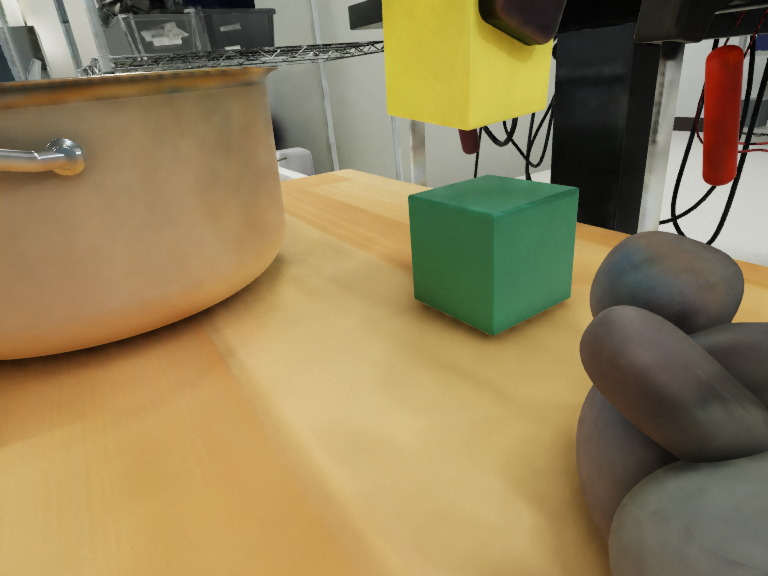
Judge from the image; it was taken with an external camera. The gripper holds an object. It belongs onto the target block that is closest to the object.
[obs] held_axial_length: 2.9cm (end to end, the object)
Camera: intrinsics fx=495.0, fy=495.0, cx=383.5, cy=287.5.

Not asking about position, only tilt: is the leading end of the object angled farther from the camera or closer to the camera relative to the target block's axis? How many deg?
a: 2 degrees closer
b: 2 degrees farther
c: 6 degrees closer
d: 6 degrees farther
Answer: d
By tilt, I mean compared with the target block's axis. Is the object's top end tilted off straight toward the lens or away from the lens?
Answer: Toward the lens, 6 degrees.
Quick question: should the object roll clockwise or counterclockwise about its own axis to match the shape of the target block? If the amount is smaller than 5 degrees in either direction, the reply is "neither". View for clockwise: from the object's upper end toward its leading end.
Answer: neither
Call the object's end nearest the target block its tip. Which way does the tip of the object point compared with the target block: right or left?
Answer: Left
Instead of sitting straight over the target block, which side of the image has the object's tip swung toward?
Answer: Left
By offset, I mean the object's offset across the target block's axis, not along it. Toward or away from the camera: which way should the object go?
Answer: Toward the camera
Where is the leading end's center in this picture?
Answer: (465, 112)
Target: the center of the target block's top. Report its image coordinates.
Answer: (490, 191)
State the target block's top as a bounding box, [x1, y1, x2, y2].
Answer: [405, 173, 581, 215]
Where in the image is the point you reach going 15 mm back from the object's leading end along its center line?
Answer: (466, 48)
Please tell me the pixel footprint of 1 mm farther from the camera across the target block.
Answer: 1.0
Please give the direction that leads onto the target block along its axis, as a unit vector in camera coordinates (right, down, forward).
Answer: [0.08, 0.91, 0.40]
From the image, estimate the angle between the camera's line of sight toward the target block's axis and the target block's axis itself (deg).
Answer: 77
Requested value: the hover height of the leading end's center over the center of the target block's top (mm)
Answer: 17
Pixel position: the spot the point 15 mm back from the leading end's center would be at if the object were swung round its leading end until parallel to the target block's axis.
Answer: (464, 47)
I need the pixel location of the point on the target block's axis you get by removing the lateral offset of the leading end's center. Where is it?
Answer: (491, 116)
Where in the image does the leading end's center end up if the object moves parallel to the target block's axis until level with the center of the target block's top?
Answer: (466, 179)
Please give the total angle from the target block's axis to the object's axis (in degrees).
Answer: 7
